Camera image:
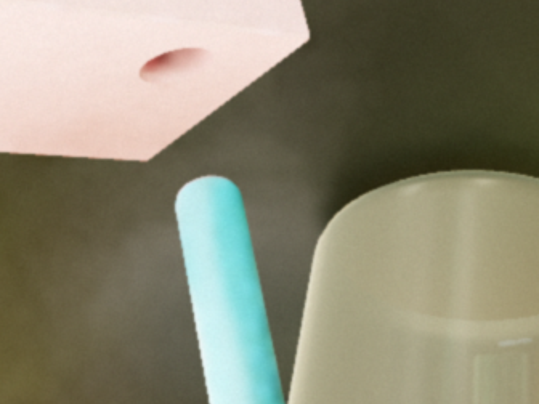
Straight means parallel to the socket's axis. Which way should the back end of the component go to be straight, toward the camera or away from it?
Away from the camera, by 24.2°.
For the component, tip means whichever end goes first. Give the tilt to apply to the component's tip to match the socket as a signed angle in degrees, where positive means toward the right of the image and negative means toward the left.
-2.5°
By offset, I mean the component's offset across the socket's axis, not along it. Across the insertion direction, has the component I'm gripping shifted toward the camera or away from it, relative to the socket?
It has shifted toward the camera.
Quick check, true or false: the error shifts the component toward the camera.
True
